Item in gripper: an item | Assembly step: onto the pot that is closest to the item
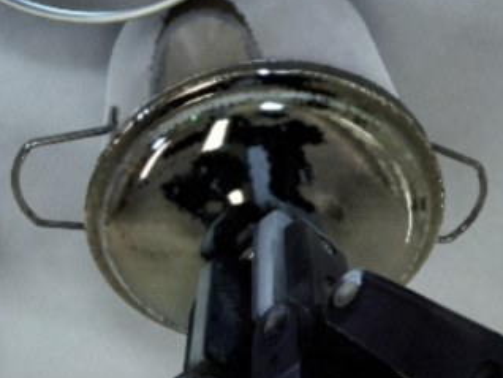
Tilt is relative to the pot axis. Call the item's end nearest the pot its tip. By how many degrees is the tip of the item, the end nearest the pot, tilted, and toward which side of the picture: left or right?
1.9° to the right
